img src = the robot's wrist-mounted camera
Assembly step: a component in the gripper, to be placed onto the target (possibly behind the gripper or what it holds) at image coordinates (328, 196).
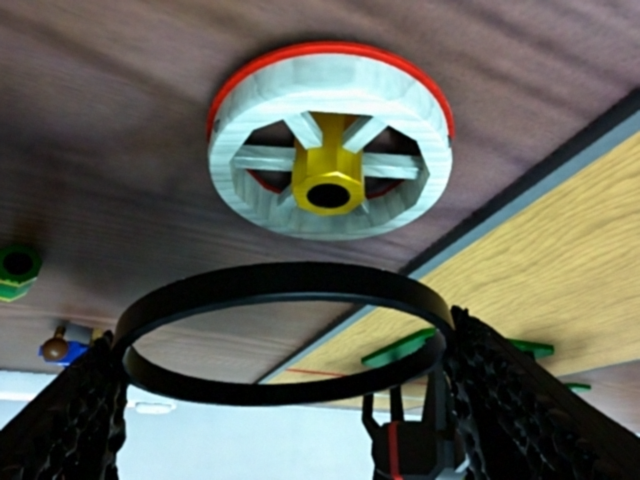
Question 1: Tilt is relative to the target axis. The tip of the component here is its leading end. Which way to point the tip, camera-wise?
Toward the camera.
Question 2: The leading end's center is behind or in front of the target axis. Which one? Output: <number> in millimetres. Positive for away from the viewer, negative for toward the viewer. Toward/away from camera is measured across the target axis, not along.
1.6
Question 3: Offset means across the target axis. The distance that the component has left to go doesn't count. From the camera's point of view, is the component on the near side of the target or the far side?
The far side.
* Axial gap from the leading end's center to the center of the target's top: 39.8 mm
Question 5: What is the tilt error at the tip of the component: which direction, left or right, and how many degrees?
Left, 5.5°
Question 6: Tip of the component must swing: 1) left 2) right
2
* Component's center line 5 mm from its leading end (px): (289, 364)
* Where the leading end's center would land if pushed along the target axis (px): (297, 198)
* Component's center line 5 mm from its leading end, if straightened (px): (287, 364)
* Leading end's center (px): (289, 342)
